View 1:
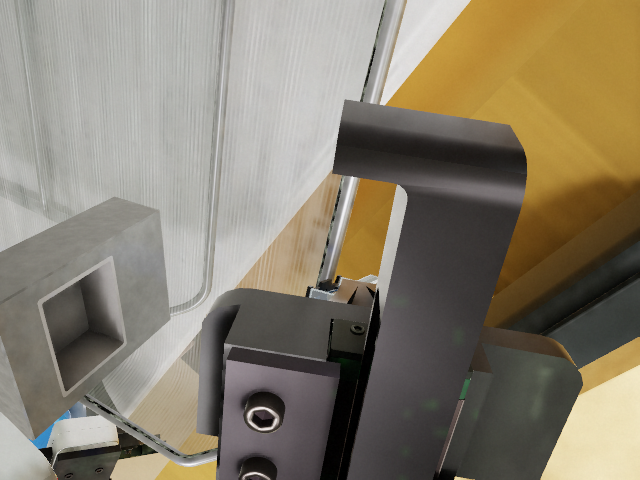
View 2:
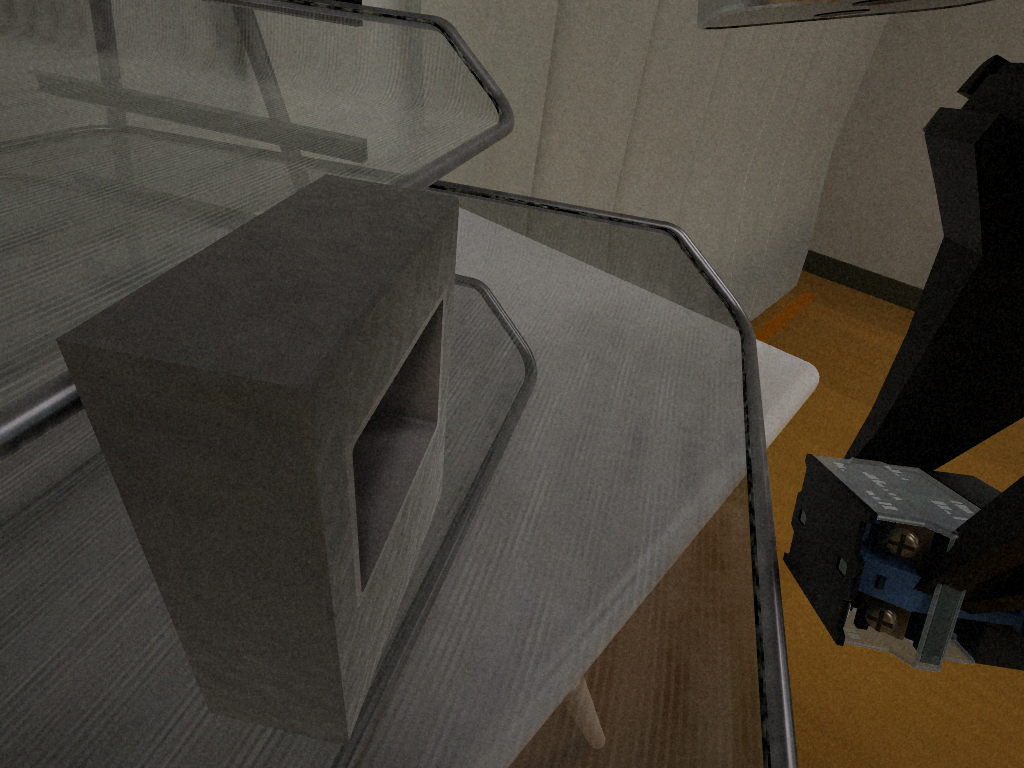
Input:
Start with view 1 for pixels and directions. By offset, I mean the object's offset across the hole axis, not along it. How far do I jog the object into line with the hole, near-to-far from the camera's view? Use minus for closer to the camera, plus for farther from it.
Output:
-2.4 mm
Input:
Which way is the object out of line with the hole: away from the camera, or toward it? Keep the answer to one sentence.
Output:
It is out of line away from the camera.
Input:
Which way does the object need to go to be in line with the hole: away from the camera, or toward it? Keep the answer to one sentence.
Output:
It needs to go toward the camera.
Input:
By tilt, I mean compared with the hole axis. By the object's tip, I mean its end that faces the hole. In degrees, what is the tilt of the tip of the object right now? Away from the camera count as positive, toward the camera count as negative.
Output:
+4°
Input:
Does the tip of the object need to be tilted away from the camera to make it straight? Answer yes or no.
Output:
no
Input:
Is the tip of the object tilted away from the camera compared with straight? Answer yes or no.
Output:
yes
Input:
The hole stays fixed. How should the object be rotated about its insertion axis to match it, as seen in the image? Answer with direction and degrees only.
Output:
counterclockwise 21 degrees
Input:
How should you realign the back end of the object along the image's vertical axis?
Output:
Tilt it up
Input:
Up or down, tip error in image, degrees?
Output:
Up 3°
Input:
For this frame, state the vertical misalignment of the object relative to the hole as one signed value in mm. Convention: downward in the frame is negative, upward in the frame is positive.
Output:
+30.2 mm
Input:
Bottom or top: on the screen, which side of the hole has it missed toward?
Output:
top
